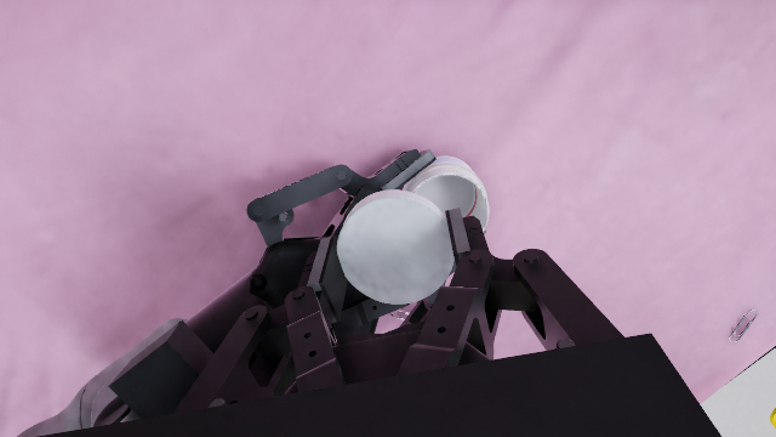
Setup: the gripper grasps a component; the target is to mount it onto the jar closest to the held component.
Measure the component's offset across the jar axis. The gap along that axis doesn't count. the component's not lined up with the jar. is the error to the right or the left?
to the left

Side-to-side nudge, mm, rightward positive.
27.1 mm

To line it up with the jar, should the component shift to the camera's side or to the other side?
the camera's side

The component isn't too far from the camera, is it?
Yes, it is.
